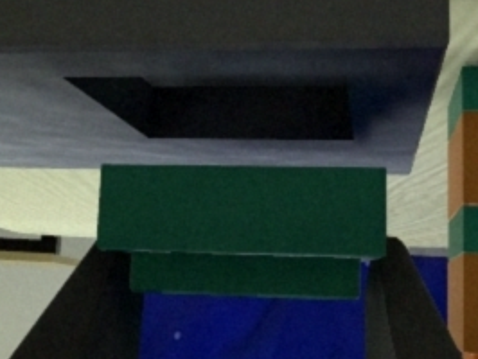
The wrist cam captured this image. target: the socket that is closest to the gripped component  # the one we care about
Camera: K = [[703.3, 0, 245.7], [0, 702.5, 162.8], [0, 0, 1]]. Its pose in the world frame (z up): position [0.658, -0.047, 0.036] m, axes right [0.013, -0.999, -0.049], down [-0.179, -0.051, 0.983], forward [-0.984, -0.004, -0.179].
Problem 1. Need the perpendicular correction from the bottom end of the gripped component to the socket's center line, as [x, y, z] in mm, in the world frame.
[0.5, 4.3, 0.0]
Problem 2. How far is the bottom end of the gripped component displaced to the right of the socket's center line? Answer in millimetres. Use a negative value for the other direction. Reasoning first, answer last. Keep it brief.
Leading end at [256, 183], socket at [227, 113]
Gap along the axis ≈ 9.2 mm
Pushed straight in, it lands at [259, 115]
Its miss has a component of 32.3 px to the right
Scale that way ≈ 7.49 px/mm
Offset = 32.3 / 7.49 = 4.3 mm
So: +4.3
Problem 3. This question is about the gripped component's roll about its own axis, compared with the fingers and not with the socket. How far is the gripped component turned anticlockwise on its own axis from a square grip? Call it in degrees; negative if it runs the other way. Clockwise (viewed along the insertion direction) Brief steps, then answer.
Across its leading end, its midline runs from [139, 181] to [378, 185]
Square in the fingers, that would run from [137, 180] to [378, 186]
So it's rolled about 4° anticlockwise
So: +4
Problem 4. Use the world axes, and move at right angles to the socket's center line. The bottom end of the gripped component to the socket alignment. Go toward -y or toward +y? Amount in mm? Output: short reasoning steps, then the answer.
Move to the right ≈ -4.3 mm, along [0.00, -1.00, 0.00]
Move further from the camera ≈ -0.5 mm, along [-1.00, 0.00, 0.00]
y: -4.3 × -1.0 + -0.5 × 0.0 = 4.3 mm
So: 4.3 mm +y
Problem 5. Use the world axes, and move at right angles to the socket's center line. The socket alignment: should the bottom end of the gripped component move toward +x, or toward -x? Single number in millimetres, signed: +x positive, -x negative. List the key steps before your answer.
Move to the right ≈ -4.3 mm, along [0.00, -1.00, 0.00]
Move further from the camera ≈ -0.5 mm, along [-1.00, 0.00, 0.00]
x: -4.3 × 0.0 + -0.5 × -1.0 = 0.5 mm
So: +0.5
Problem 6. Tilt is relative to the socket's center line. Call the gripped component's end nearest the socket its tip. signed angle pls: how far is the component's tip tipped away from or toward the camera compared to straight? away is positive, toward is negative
-2°
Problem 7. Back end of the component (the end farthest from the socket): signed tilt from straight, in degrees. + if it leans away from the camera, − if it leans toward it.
2°
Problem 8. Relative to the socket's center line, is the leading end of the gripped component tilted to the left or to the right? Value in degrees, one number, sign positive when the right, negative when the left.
-1
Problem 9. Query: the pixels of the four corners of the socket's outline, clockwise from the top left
[61, 76], [345, 75], [353, 140], [148, 138]
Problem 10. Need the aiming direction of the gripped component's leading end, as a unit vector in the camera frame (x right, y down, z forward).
[0.03, -0.99, 0.15]
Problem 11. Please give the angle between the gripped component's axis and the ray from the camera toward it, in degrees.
83
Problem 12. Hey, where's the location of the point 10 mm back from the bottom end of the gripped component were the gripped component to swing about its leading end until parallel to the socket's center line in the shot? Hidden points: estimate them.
[252, 260]
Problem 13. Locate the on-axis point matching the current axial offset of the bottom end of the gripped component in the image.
[223, 181]
